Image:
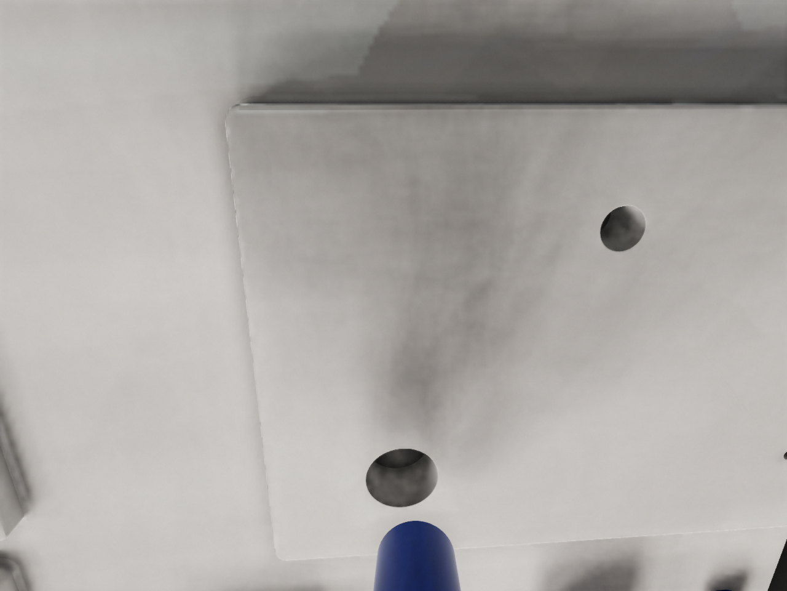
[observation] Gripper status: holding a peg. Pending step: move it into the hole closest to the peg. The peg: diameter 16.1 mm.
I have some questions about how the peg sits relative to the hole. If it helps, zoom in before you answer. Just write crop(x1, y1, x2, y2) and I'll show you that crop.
crop(320, 381, 530, 591)
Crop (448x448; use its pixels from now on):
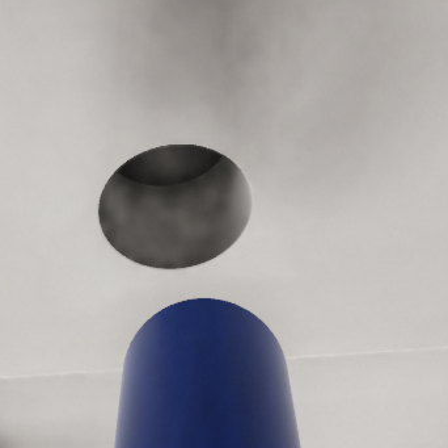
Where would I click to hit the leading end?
(205, 377)
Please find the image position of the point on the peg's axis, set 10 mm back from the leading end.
(207, 442)
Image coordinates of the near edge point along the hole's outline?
(167, 145)
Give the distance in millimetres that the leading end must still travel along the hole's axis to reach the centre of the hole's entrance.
16.4 mm
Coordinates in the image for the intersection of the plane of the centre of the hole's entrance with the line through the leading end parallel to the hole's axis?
(187, 251)
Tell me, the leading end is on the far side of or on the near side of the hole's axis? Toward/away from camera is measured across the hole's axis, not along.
far side
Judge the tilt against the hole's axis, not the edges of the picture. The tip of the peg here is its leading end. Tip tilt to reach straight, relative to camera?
19.5° toward the camera.
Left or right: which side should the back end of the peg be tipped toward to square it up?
Right
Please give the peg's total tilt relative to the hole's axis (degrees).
19.9°
